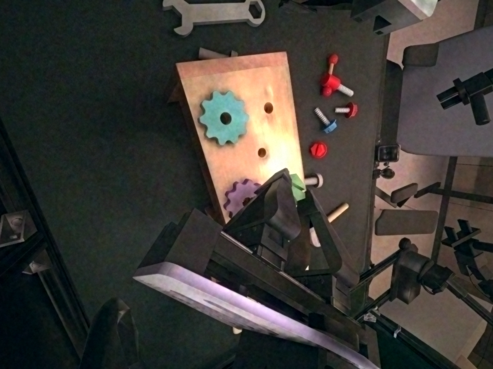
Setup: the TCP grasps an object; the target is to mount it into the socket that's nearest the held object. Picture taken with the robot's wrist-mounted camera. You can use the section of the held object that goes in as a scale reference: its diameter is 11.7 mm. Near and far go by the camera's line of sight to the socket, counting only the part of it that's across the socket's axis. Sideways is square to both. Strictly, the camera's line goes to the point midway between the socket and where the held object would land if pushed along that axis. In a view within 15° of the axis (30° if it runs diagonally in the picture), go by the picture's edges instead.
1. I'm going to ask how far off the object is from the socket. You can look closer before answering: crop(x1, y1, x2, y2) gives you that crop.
crop(220, 140, 320, 240)
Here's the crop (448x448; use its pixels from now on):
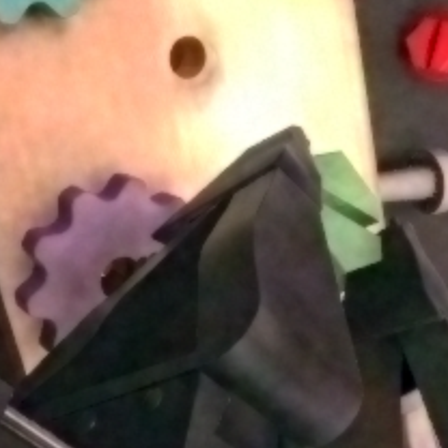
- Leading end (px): (146, 277)
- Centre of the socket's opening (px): (121, 279)
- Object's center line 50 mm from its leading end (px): (309, 218)
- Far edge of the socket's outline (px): (138, 289)
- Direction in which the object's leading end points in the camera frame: [-0.65, 0.31, 0.70]
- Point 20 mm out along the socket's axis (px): (160, 302)
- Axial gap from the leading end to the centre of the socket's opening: 12 mm
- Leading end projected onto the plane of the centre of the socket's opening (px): (123, 264)
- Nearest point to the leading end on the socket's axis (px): (144, 293)
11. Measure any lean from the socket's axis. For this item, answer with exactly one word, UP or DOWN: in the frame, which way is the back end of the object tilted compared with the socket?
UP
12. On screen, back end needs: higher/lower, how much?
Lower, 33°
